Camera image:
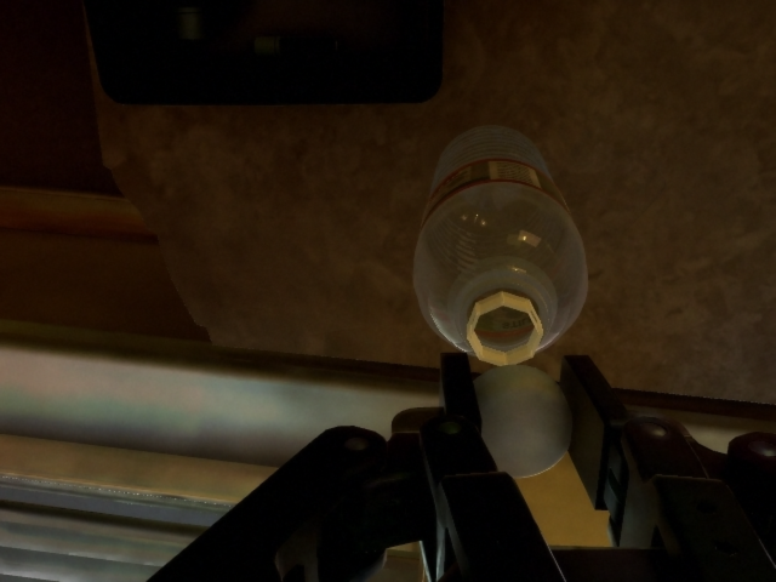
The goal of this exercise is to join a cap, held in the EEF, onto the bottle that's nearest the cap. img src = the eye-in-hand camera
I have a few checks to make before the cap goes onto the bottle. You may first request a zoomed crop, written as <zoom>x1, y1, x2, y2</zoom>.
<zoom>360, 240, 600, 480</zoom>
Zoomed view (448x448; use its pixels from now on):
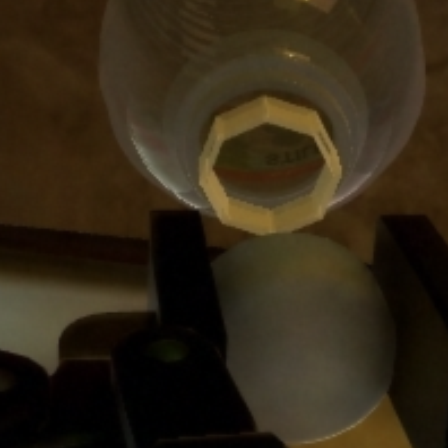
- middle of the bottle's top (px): (269, 177)
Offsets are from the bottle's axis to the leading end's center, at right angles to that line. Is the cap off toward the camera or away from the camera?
away from the camera
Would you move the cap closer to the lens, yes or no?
Yes
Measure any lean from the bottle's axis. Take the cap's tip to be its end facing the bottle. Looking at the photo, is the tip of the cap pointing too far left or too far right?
It's pointing too far left.
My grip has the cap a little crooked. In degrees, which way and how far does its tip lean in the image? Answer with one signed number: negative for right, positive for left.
5.7°
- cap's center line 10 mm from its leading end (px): (295, 358)
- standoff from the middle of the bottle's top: 31 mm
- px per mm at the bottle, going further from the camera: 5.4
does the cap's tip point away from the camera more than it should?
yes
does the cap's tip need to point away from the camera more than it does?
no
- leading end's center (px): (284, 321)
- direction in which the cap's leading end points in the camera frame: [0.03, -0.32, 0.95]
